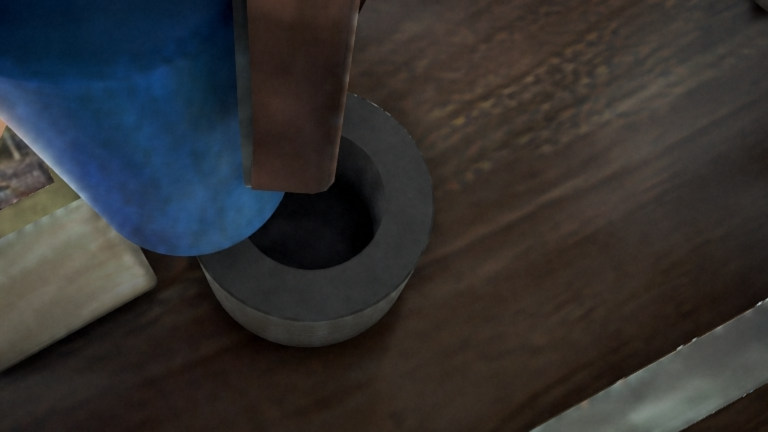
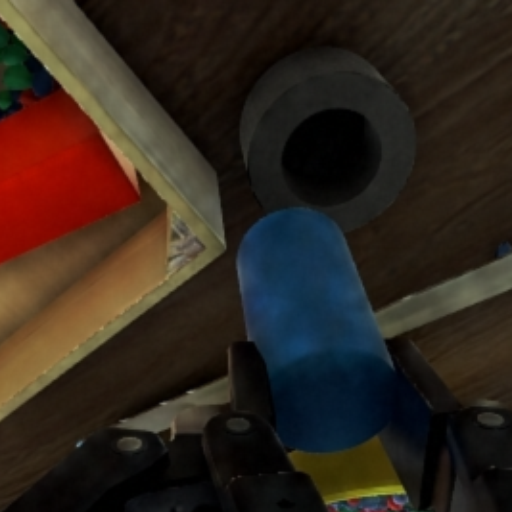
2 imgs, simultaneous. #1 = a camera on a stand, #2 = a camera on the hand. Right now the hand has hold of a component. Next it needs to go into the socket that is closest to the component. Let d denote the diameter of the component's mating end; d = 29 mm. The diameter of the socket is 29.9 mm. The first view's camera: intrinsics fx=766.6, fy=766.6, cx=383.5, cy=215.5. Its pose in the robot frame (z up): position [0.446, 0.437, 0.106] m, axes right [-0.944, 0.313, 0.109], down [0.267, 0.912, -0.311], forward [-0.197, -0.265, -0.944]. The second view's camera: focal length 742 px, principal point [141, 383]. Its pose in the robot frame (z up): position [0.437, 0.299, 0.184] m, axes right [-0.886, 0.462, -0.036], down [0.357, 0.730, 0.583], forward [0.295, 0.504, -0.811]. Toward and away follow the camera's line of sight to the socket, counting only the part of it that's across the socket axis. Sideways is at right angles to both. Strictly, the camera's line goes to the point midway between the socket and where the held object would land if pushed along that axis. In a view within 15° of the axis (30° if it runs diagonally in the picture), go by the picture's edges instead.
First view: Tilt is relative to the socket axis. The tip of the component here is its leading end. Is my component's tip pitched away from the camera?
Yes.
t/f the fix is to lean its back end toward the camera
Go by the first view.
false
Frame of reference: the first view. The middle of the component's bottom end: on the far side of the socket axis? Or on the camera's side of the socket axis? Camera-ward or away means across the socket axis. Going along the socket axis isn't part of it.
Camera's side
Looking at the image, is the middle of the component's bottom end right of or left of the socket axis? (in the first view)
Left
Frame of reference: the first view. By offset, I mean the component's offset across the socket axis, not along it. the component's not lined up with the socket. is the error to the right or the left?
to the left
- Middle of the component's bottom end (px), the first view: [190, 157]
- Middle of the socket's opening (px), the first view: [311, 197]
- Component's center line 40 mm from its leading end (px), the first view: [132, 21]
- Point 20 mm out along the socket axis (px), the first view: [313, 159]
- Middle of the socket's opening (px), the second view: [331, 159]
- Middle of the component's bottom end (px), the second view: [290, 256]
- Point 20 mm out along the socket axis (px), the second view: [343, 183]
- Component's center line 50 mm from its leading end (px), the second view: [320, 374]
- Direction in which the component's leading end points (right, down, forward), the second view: [0.02, -0.64, 0.77]
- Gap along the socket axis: 41.6 mm
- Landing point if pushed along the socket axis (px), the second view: [273, 197]
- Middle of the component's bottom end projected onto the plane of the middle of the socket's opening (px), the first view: [218, 239]
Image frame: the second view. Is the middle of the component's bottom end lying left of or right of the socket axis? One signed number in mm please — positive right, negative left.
-19.7
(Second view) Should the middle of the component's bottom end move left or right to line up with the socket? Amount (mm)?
Right, 19.7 mm
